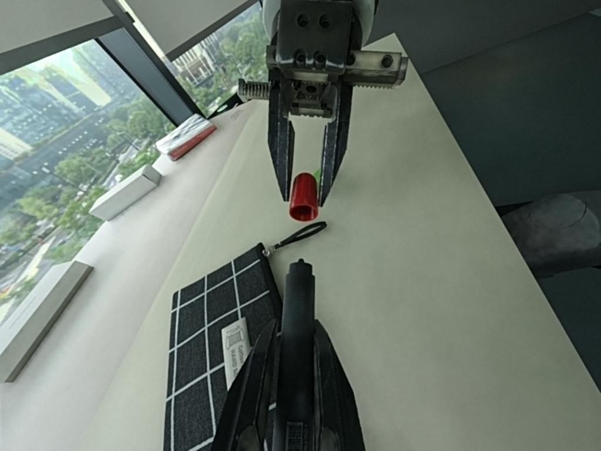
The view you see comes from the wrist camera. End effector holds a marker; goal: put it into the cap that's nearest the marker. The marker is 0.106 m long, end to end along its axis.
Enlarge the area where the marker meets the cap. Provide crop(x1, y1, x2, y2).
crop(190, 160, 390, 360)
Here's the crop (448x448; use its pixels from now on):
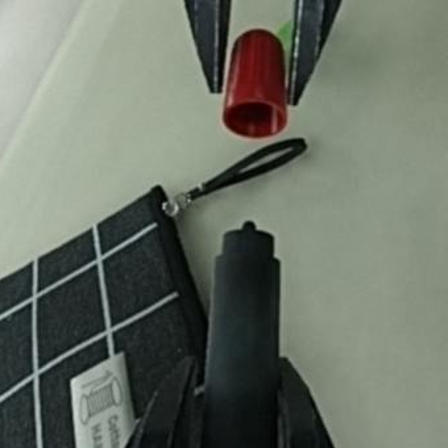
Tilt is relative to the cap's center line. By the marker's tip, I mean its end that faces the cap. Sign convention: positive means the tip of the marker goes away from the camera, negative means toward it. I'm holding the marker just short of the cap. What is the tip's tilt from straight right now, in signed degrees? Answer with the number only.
-5
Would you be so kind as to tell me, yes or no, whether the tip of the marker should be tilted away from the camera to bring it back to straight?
Yes
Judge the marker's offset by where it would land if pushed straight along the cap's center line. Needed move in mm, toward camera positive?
18 mm
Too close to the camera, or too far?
Too far.
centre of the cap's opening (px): [254, 120]
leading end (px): [249, 220]
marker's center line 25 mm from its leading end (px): [245, 308]
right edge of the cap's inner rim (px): [283, 121]
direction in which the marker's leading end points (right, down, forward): [0.04, -0.87, 0.50]
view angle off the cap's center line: 52 degrees
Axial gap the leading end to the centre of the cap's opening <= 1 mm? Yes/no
no
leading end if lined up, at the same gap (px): [251, 192]
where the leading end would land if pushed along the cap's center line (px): [252, 153]
